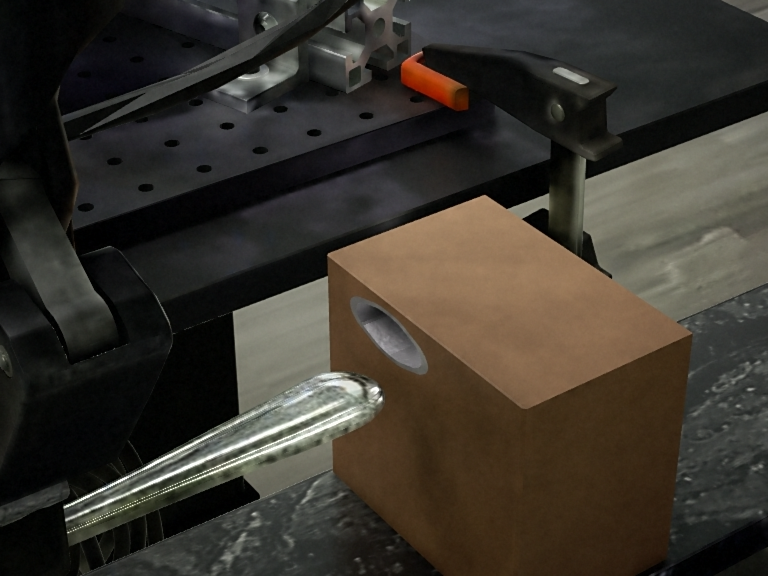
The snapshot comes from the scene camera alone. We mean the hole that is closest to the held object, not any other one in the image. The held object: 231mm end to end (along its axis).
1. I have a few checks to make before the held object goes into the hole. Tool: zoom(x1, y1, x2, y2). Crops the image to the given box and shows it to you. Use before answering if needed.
zoom(150, 116, 610, 576)
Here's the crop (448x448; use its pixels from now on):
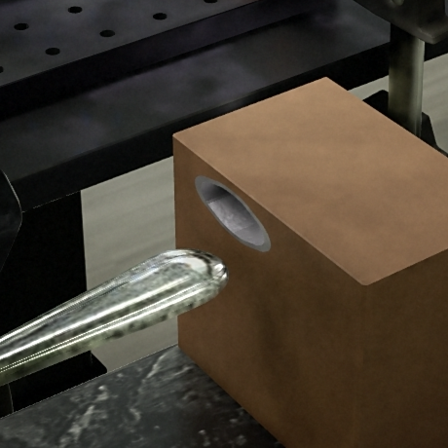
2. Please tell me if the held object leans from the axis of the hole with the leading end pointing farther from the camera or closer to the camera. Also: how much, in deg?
1 degree closer
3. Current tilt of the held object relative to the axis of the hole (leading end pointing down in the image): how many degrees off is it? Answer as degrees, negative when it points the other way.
-1
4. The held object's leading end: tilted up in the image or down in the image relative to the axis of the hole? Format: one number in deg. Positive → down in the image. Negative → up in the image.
-1
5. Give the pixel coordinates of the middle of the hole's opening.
(231, 213)
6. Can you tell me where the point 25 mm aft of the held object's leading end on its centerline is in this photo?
(136, 299)
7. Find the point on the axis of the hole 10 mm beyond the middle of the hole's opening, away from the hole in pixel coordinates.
(199, 226)
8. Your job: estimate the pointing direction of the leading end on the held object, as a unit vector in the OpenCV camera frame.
[0.82, -0.34, 0.47]
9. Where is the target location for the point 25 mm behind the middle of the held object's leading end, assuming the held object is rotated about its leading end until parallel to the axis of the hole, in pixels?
(136, 297)
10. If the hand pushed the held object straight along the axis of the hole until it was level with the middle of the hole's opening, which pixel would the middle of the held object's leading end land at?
(247, 249)
